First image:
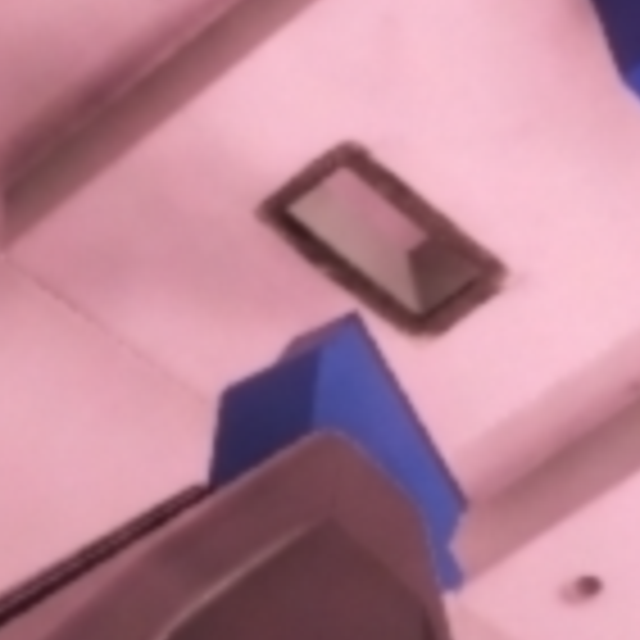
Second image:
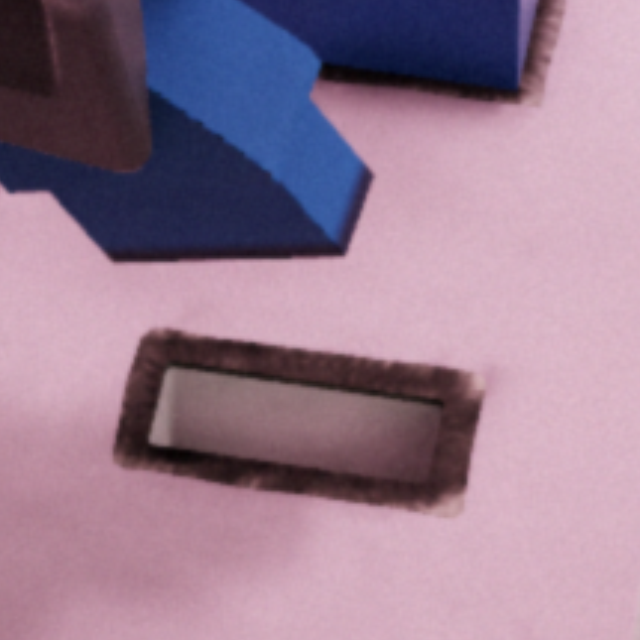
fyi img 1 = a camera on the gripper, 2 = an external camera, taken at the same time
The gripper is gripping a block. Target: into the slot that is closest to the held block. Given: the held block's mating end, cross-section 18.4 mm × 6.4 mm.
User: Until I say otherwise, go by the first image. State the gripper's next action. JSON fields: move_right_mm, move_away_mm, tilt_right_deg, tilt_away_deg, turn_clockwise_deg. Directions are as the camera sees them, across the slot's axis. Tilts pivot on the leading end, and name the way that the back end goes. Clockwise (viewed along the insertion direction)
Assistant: {"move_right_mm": 2.9, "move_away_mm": 1.8, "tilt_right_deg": 18, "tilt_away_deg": 22, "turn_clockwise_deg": -9}
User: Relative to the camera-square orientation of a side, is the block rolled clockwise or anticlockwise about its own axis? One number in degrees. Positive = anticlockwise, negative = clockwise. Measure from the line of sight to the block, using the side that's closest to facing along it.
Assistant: -33
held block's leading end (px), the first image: (379, 420)
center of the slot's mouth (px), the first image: (384, 246)
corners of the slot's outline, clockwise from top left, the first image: (282, 211), (344, 164), (482, 280), (421, 323)
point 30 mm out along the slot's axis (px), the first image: (429, 492)
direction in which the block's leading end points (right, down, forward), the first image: [0.27, -0.28, 0.92]
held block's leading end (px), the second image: (242, 218)
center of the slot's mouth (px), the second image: (296, 421)
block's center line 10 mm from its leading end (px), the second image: (166, 131)
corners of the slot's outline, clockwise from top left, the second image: (166, 358), (446, 399), (427, 485), (144, 444)
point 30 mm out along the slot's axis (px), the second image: (292, 142)
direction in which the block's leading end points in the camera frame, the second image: [0.49, 0.52, 0.70]
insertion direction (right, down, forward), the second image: [0.02, 0.57, 0.82]
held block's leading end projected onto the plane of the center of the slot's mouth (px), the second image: (246, 432)
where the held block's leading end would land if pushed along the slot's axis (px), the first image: (349, 237)
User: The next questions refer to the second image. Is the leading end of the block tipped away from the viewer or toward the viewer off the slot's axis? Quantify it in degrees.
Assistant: toward, 2°
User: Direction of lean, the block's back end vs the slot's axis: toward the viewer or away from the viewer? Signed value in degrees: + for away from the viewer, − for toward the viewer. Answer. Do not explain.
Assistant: 2
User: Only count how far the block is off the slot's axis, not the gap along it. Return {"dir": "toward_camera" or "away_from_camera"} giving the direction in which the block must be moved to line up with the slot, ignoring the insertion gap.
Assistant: {"dir": "away_from_camera"}
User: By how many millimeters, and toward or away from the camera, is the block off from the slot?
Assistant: 0.8 mm toward the camera.
